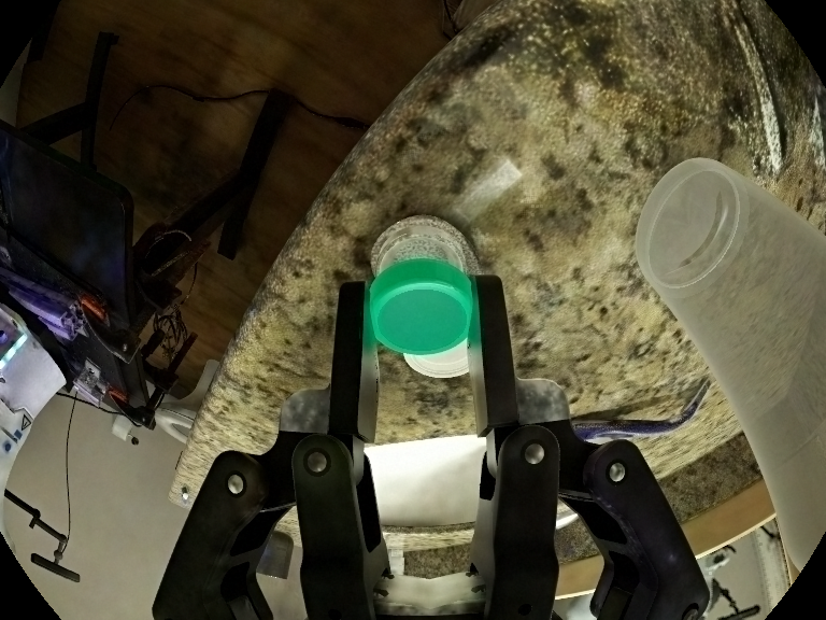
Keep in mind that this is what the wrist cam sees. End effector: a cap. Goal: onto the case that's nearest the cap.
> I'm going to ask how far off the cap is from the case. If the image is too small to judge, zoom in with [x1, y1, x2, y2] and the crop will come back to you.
[320, 190, 510, 380]
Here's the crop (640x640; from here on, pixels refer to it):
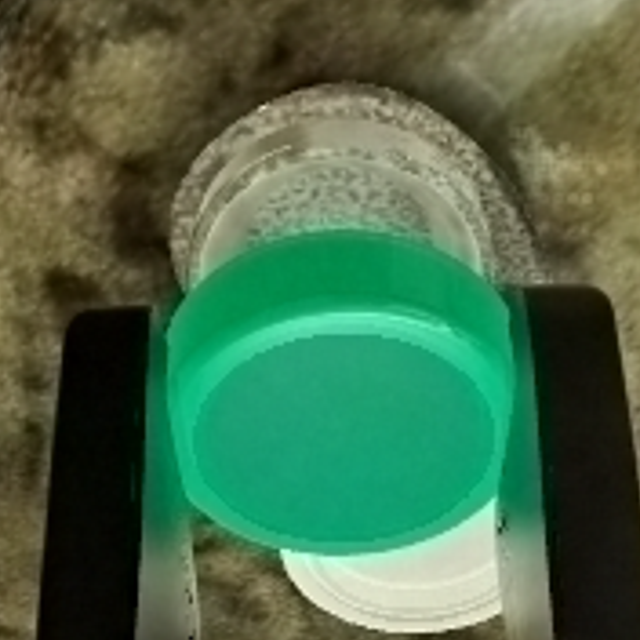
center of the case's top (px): (341, 284)
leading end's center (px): (342, 375)
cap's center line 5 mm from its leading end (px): (343, 416)
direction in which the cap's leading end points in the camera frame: [0.00, -0.70, 0.71]
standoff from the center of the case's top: 8 mm
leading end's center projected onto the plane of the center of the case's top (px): (341, 320)
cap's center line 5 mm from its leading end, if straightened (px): (342, 413)
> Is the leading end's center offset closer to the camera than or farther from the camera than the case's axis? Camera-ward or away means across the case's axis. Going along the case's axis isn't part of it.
farther
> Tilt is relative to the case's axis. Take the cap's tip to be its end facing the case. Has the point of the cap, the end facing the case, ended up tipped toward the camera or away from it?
Toward the camera
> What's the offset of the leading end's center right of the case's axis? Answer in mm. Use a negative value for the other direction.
0
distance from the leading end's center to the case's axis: 4 mm
